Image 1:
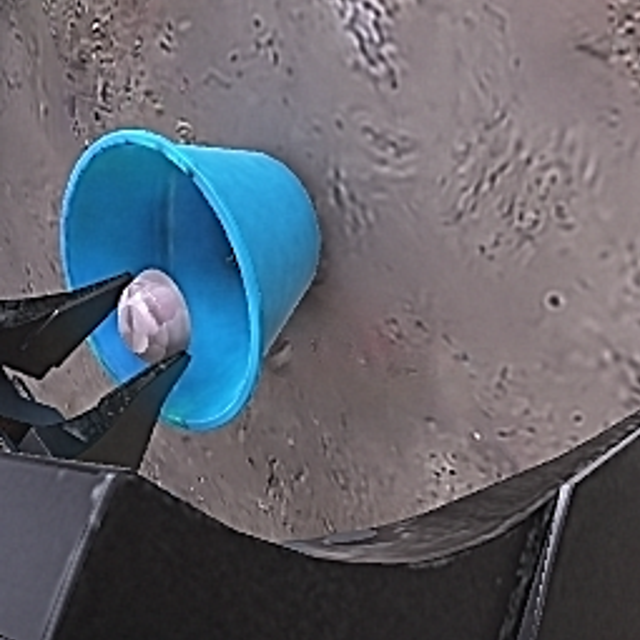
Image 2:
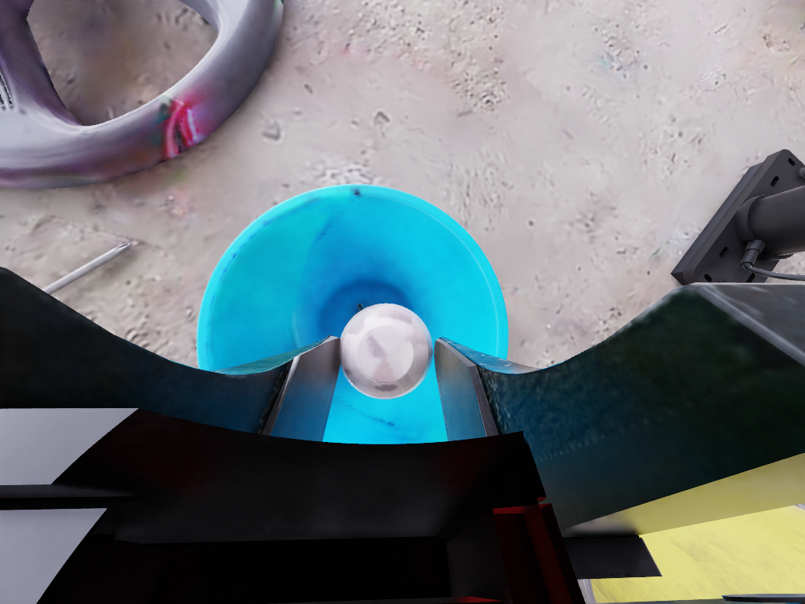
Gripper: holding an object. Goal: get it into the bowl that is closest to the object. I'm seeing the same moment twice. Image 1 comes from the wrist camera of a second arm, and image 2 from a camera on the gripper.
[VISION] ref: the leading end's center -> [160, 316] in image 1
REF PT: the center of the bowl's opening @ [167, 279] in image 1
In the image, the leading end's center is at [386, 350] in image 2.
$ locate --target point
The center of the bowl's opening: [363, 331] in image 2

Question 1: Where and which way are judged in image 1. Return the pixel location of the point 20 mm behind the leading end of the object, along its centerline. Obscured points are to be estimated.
[135, 328]
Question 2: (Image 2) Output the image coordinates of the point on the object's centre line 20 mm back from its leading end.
[385, 353]
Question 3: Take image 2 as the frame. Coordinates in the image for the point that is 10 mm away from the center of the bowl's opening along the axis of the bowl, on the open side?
[363, 331]
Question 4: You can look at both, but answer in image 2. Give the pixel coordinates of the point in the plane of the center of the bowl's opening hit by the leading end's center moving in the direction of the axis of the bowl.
[385, 347]
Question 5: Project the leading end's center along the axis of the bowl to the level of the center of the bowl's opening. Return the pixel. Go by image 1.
[176, 307]
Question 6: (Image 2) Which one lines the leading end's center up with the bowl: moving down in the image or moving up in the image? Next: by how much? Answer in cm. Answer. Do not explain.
up, 1.0 cm
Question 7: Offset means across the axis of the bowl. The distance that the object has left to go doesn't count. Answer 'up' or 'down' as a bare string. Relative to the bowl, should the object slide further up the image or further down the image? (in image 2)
up
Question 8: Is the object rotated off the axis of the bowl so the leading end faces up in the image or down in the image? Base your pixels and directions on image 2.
down
